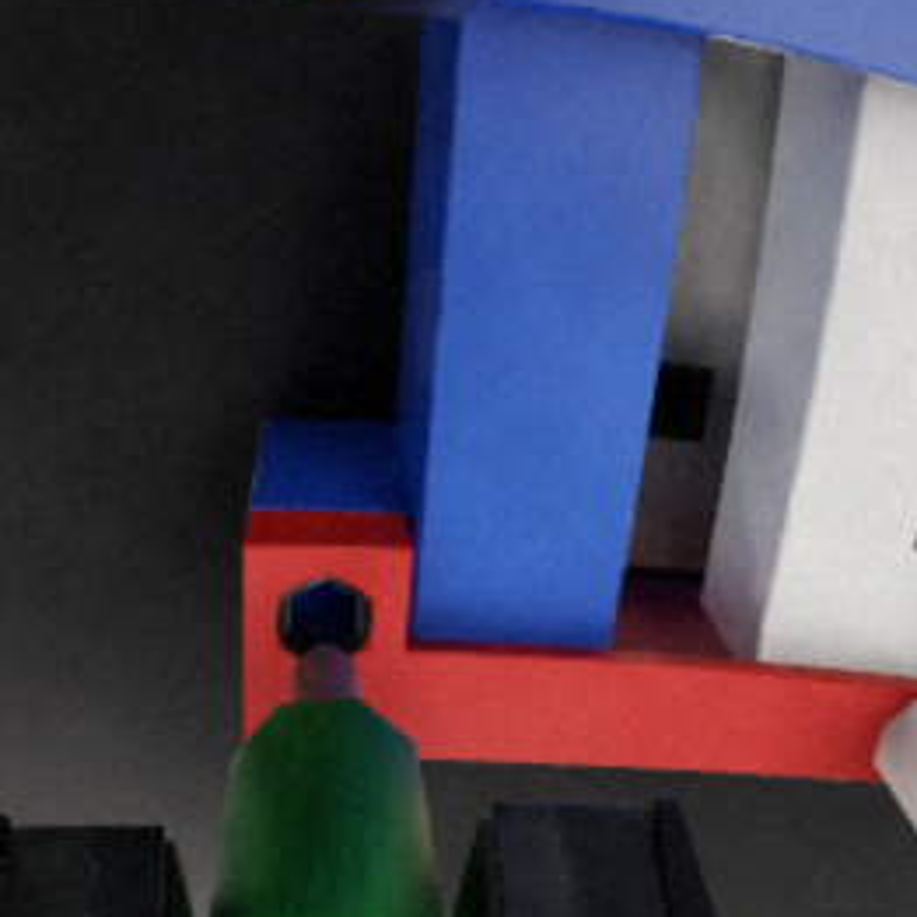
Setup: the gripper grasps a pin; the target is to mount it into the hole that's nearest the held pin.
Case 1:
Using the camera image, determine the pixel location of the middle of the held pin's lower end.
(325, 656)
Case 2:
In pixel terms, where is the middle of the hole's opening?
(324, 622)
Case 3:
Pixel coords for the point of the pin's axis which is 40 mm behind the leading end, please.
(328, 898)
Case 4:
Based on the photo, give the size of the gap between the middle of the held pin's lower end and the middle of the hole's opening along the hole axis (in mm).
3 mm
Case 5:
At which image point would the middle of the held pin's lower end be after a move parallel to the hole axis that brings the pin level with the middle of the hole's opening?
(325, 641)
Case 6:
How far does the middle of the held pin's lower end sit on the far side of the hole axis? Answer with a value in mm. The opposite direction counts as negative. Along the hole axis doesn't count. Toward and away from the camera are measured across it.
2
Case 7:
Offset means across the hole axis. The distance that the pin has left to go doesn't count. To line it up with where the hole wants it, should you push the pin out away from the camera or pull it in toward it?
Pull in
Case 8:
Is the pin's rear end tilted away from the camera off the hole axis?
no
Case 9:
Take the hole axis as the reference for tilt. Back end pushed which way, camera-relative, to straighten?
Away from the camera.
